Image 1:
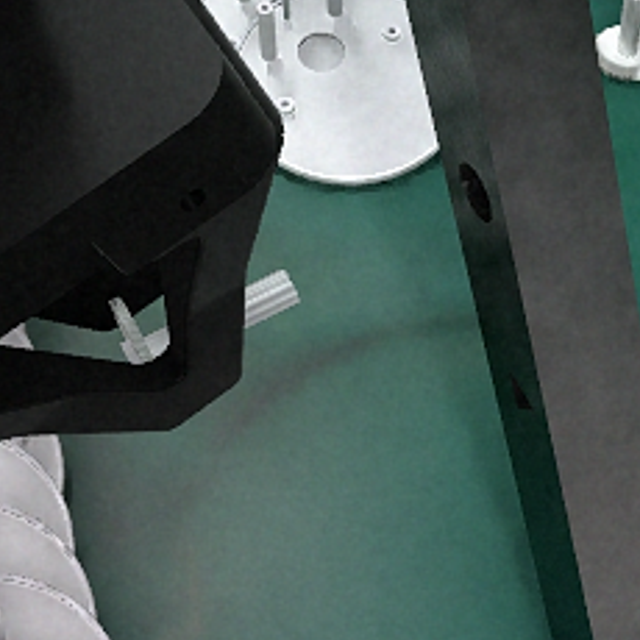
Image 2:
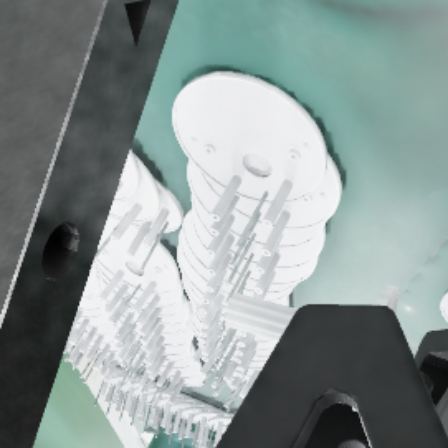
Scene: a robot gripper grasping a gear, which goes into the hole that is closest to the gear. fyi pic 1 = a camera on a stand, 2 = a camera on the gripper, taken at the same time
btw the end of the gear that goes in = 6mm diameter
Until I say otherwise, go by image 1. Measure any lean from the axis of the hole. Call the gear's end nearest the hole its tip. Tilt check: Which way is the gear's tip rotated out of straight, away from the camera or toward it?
The tip is rotated 2.0° toward the camera.

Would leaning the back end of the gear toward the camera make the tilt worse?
No

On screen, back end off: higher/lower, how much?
Lower, 2.8°

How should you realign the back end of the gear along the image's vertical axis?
Tilt it up

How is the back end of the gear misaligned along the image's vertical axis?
Tilted down

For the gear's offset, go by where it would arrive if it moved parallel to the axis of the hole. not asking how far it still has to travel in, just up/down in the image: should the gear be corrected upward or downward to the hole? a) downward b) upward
b

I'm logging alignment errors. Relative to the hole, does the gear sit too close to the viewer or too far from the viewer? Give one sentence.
It sits too close to the viewer.
